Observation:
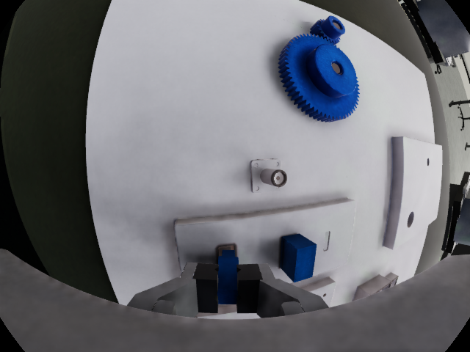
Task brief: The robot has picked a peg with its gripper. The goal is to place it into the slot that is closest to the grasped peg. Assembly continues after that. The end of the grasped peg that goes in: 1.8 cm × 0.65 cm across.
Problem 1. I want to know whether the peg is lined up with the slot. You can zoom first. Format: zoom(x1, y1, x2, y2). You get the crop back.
zoom(190, 220, 290, 320)
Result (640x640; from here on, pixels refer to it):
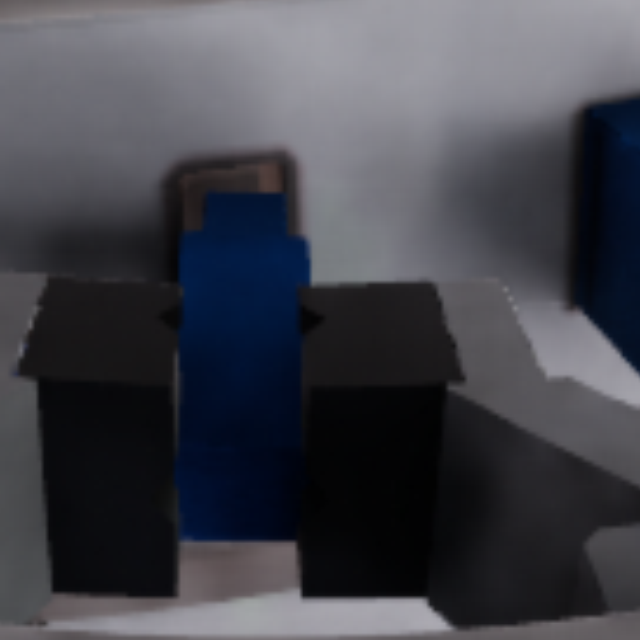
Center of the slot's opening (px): (238, 273)
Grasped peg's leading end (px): (245, 280)
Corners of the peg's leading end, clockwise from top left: (205, 190), (285, 191), (282, 361), (208, 361)
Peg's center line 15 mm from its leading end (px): (244, 393)
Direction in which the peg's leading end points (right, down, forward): [-0.03, -0.14, 0.99]
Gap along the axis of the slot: 0.001 m
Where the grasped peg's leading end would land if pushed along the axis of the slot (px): (242, 273)
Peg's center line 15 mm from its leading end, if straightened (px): (284, 382)

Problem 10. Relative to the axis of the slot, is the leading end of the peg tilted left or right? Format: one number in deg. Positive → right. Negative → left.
11.5

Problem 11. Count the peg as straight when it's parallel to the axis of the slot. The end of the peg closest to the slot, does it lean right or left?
It leans right.

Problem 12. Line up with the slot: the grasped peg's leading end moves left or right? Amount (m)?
0.000 m

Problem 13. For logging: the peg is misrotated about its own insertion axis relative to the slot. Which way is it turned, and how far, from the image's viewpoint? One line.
clockwise 2.8 degrees

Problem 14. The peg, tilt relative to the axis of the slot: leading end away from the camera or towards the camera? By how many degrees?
0.1 degrees towards
